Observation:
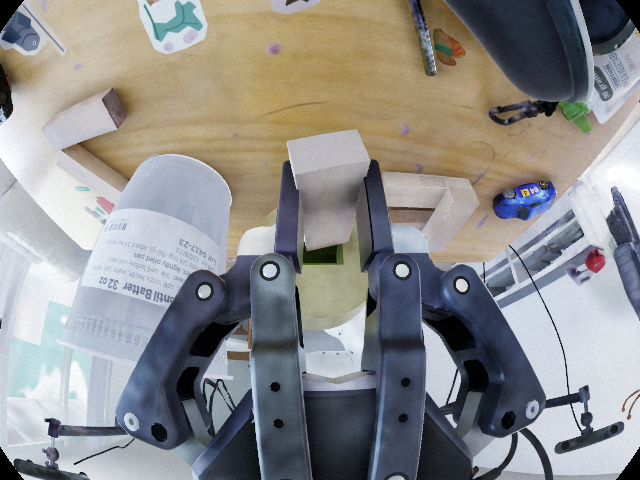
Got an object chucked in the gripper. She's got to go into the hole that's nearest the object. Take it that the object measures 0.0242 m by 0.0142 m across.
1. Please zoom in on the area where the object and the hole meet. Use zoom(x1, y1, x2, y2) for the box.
zoom(220, 40, 460, 280)
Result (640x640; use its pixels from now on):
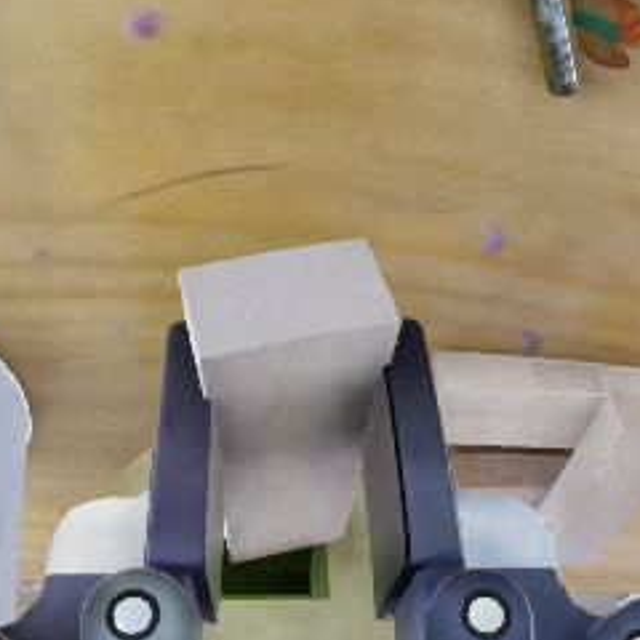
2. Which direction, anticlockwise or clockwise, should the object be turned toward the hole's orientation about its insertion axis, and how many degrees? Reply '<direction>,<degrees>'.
clockwise,12
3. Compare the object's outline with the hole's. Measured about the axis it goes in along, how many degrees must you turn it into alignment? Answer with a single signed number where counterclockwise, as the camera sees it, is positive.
-12 degrees
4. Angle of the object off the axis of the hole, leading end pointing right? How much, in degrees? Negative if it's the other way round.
1
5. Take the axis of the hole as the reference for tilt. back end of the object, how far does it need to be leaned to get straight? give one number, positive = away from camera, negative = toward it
+11°
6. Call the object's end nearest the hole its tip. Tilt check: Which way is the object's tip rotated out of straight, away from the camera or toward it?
The tip is rotated 11° away from the camera.
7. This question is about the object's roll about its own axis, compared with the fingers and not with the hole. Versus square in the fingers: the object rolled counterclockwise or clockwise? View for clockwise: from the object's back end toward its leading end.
counterclockwise
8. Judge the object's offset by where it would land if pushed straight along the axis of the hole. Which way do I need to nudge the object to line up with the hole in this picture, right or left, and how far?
Left, 4.1 mm
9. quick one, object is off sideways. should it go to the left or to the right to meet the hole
to the left
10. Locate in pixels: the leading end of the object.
(279, 521)
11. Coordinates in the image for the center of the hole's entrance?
(259, 559)
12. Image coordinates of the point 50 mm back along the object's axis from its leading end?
(283, 402)
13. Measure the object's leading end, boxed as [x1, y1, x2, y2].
[217, 480, 342, 564]
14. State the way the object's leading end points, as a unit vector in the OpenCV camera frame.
[0.00, 0.34, 0.94]
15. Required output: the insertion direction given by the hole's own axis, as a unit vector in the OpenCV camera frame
[-0.02, 0.51, 0.86]
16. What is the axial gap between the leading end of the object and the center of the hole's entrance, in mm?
17.6 mm
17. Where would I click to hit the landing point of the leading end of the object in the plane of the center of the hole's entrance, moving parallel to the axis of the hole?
(276, 560)
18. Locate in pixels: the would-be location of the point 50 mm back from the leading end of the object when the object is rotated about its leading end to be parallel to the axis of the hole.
(290, 354)
